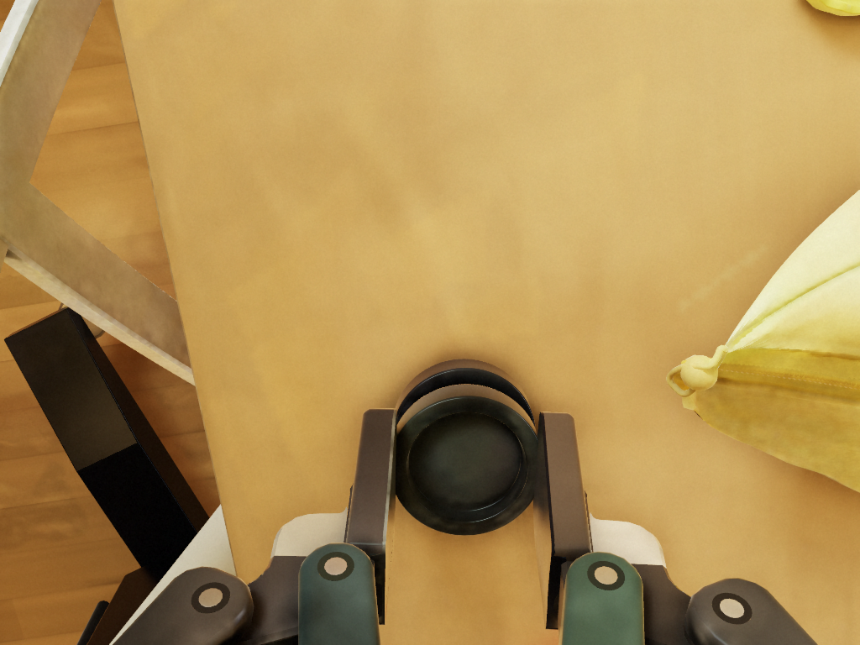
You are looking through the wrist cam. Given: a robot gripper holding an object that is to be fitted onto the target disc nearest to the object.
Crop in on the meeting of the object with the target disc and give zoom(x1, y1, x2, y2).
zoom(320, 330, 620, 630)
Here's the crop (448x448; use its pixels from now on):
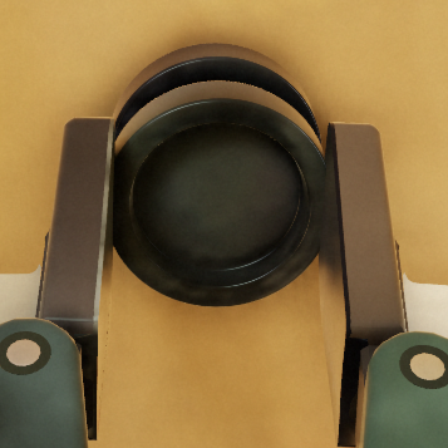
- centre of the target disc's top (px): x=215, y=160
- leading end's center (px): x=216, y=183
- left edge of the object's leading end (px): x=106, y=199
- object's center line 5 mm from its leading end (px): x=218, y=199
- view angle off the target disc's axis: 23.0 degrees
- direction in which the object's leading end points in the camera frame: [-0.01, -0.30, 0.95]
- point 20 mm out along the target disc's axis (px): x=225, y=219
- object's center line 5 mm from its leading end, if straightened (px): x=218, y=197
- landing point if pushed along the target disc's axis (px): x=213, y=165
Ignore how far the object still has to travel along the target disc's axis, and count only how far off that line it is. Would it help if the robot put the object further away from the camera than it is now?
No
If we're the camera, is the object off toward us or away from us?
away from us
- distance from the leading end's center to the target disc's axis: 1 mm
